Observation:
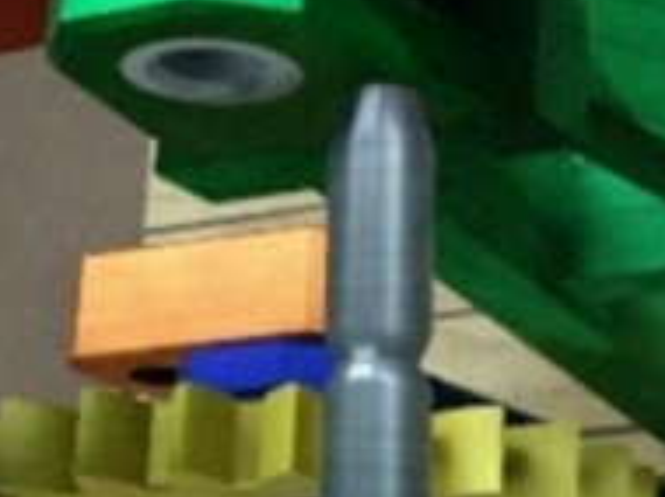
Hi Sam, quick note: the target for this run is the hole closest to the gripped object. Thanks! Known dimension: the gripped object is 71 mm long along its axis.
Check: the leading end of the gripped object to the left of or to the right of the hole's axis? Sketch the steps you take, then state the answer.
Leading end at [382, 93], hole at [211, 70]
Gap along the axis ≈ 1.2 mm
Pushed straight in, it lands at [383, 75]
Its miss has a component of 171.6 px to the right
Scale that way ≈ 15.15 px/mm
Offset = 171.6 / 15.15 = 11.3 mm
Final answer: right
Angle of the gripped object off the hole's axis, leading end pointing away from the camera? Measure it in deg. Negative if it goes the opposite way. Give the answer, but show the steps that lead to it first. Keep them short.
If it were straight, the gripped object would be seen about 70° from end-on
It's seen about 76° from end-on
Its back end leans 76 - 70 = 6° further from the camera, so its leading end points nearer to the camera
Final answer: -6
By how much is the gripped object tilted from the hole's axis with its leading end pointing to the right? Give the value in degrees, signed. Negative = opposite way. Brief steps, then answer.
Leading end at [382, 93]
20 mm back along its center line: [377, 395]
If it were straight, that would be at [371, 389]
The difference has a component of 7.4 px to the right
At about 15.72 px/mm, that's 7.4 / 15.72 = 0.5 mm
Its back end leans asin(0.5 / 20) = 1° that way, so its leading end points to the left
Final answer: -1
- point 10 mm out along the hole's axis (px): [202, 214]
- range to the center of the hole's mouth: 17.6 cm
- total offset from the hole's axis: 11.3 mm
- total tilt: 6°
